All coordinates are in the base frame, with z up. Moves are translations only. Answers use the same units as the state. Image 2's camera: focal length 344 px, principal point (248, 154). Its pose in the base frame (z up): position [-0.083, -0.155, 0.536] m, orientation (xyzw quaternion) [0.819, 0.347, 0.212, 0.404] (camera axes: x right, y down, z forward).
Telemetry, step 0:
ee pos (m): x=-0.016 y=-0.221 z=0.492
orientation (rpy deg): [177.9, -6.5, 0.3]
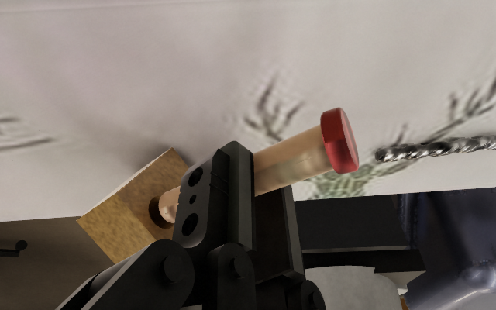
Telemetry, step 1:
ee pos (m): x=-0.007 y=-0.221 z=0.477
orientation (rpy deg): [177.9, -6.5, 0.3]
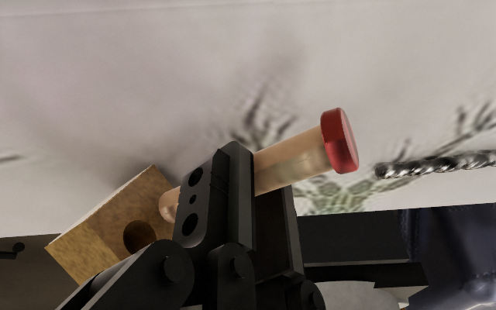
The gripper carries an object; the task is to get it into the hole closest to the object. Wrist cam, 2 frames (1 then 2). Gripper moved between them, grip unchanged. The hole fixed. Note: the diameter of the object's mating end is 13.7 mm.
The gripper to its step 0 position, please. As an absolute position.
x=-0.016 y=-0.221 z=0.492
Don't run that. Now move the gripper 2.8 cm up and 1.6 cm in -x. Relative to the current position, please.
x=-0.016 y=0.000 z=0.028
